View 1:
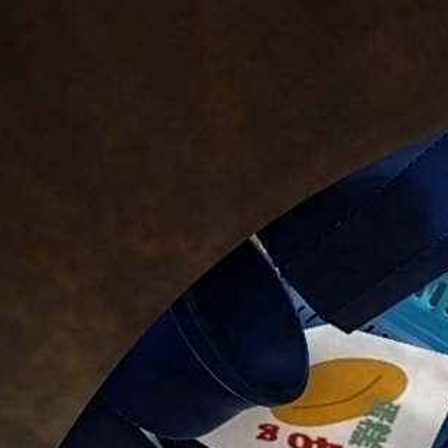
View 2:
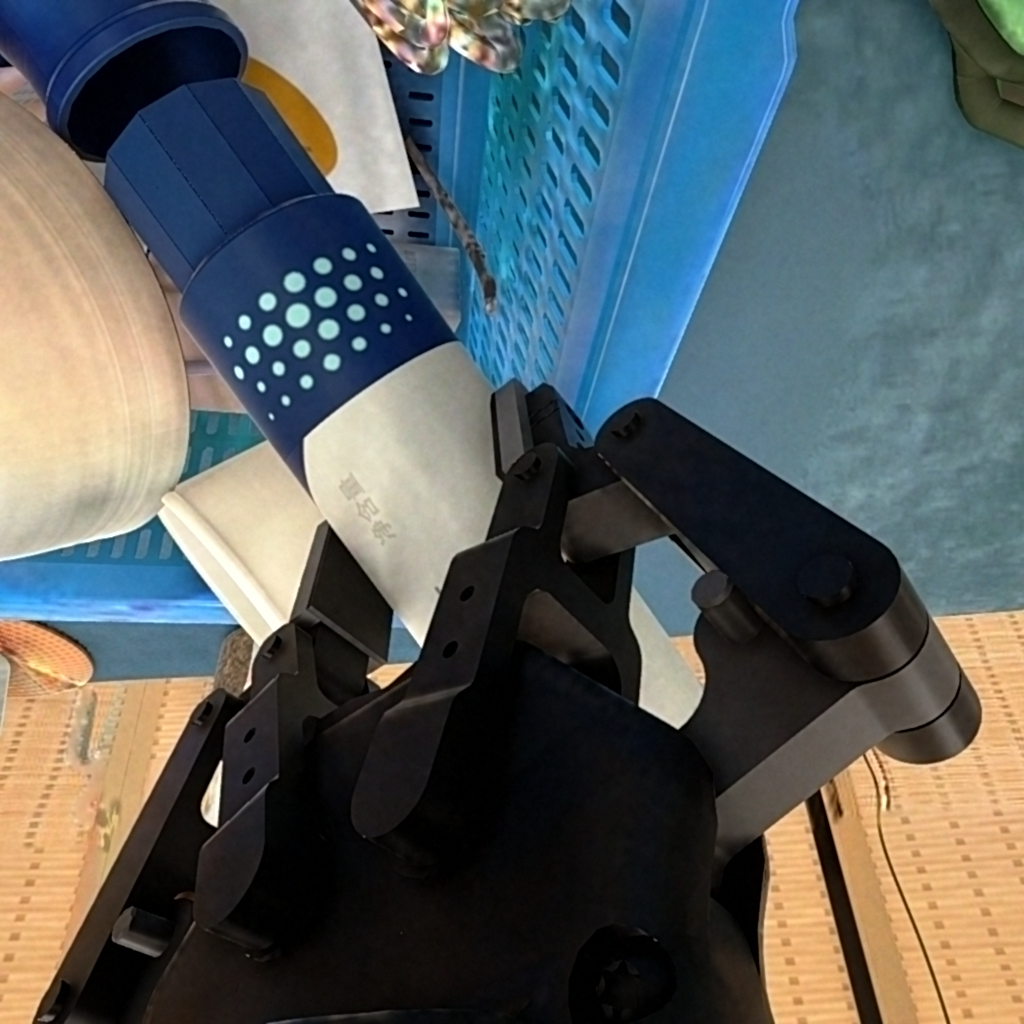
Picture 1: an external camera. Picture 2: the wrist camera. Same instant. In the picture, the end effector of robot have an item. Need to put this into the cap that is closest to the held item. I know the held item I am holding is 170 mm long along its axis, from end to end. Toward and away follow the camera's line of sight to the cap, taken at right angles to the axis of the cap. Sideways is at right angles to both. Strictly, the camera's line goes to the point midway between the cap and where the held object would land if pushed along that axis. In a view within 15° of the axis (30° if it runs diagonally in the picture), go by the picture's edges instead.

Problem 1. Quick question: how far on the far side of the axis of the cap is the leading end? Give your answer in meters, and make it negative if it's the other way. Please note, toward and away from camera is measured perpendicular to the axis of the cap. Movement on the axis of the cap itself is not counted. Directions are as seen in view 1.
-0.0004
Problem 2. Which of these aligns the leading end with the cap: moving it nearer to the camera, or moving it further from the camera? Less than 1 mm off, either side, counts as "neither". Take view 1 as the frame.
neither
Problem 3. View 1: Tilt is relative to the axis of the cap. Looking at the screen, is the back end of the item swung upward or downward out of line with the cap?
upward
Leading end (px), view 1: (299, 246)
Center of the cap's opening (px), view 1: (257, 306)
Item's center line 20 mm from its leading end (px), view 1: (386, 170)
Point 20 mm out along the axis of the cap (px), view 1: (333, 263)
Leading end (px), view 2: (192, 151)
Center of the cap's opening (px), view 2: (158, 97)
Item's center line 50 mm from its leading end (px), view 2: (326, 337)
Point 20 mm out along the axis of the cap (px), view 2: (214, 177)
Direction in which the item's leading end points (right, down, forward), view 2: [-0.58, -0.81, -0.08]
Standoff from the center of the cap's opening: 0.0154 m
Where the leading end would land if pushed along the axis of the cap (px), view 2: (146, 86)
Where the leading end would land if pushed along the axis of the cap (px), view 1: (242, 281)
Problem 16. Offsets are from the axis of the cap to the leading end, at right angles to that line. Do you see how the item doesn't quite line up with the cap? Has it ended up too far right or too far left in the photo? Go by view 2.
It's ended up too far left.
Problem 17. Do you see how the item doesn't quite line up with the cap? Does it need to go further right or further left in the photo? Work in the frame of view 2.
It needs to go further right.
